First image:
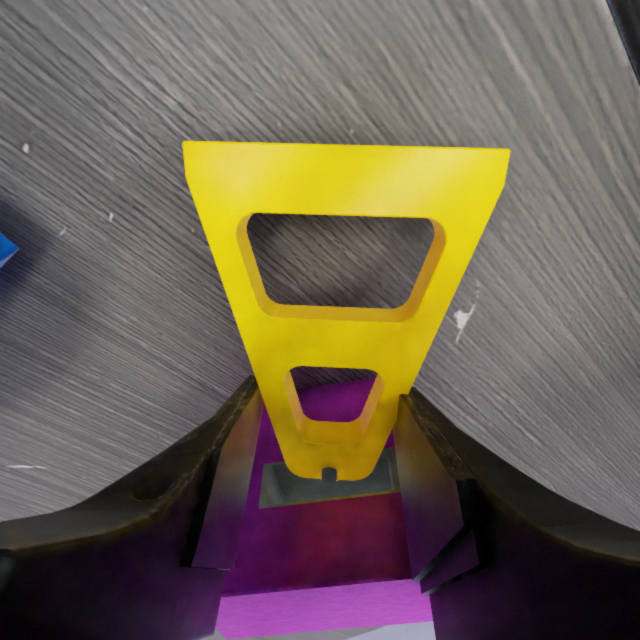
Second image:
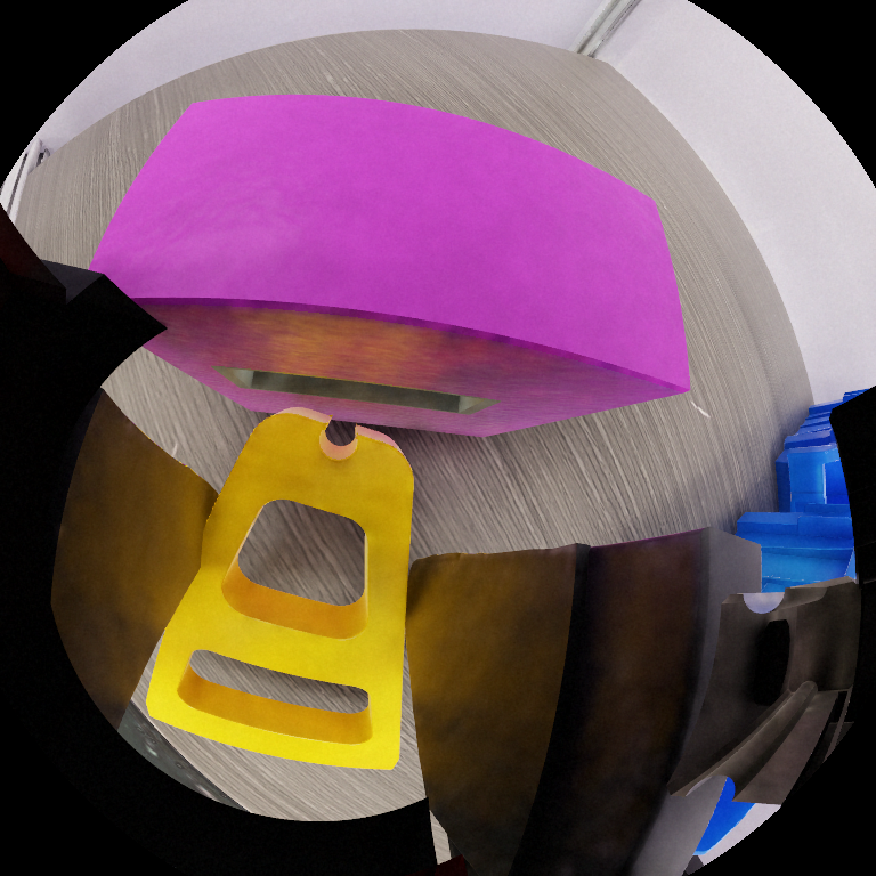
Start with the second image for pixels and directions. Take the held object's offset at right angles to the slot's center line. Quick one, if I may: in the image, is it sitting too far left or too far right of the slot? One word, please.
left
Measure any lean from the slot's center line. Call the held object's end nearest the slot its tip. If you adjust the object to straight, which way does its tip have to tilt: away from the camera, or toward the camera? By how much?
Away from the camera, 14.0 degrees
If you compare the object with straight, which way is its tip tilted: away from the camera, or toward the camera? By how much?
Toward the camera, 14.0 degrees
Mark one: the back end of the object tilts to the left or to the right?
left
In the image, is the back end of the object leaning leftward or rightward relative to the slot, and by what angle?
Leftward, 11.4°
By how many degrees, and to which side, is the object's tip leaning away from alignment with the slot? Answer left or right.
11.4 degrees, right
